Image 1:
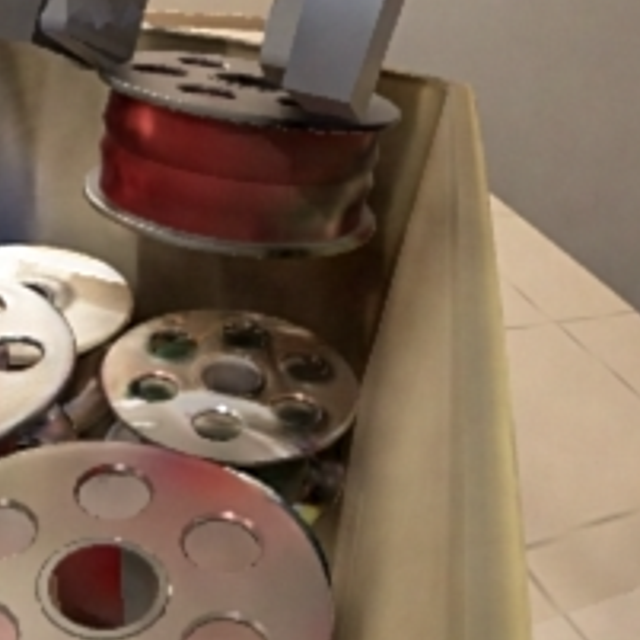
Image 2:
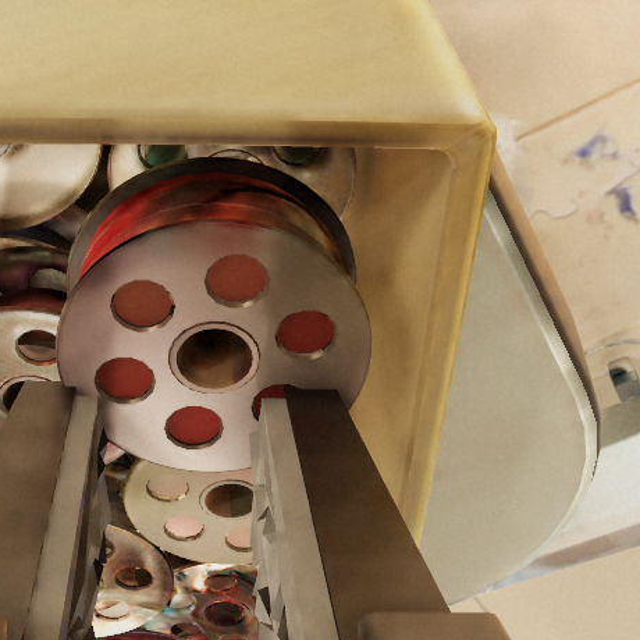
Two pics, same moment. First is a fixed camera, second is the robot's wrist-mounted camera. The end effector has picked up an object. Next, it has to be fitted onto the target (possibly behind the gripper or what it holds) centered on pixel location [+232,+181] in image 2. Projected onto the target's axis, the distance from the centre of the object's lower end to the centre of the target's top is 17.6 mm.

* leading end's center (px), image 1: (229, 202)
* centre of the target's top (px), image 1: (231, 374)
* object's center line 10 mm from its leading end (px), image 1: (248, 93)
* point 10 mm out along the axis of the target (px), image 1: (240, 285)
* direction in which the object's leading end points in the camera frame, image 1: [-0.24, 0.88, 0.42]
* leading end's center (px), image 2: (212, 284)
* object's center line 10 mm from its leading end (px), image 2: (214, 351)
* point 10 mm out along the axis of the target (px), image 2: (233, 240)
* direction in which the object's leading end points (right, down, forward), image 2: [-0.03, -0.60, 0.80]
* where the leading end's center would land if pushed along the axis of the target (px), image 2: (213, 176)
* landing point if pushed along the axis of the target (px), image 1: (213, 366)

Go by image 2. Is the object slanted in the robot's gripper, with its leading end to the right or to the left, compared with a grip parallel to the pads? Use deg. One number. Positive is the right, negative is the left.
0

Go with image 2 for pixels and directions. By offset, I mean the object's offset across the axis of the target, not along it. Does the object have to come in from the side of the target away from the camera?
No

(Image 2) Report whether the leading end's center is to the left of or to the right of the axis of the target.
left

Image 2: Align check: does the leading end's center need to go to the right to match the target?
yes

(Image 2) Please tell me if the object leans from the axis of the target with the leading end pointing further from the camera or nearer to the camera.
further

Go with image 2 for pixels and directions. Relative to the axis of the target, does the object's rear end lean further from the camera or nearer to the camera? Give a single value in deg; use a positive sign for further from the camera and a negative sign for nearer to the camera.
-6

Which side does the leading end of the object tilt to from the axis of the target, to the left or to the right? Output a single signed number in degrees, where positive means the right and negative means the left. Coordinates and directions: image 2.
-1
